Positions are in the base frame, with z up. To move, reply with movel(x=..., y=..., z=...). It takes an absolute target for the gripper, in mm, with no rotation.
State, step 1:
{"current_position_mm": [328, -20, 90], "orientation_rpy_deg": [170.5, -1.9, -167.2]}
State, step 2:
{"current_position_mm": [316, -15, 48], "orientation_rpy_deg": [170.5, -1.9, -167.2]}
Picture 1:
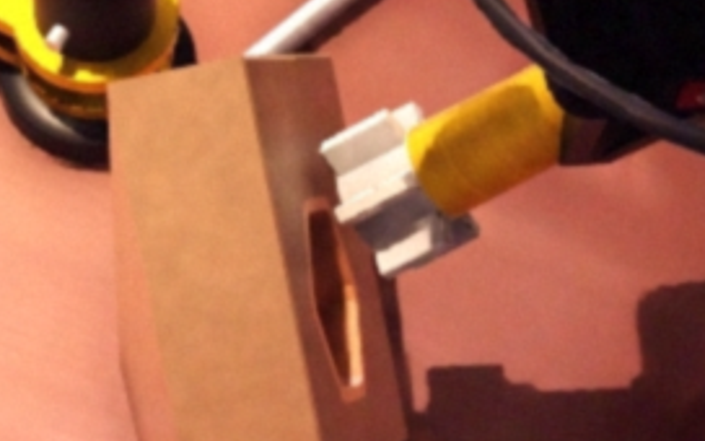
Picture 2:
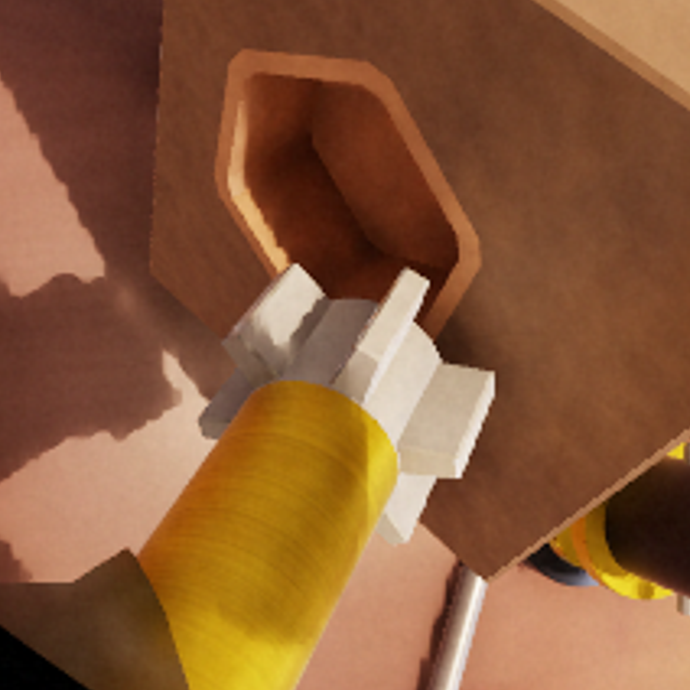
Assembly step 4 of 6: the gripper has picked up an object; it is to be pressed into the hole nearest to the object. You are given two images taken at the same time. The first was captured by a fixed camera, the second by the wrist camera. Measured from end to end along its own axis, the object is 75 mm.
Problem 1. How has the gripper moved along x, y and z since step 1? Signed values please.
[-12, 5, -42]

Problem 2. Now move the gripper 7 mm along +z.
movel(x=316, y=-15, z=55)
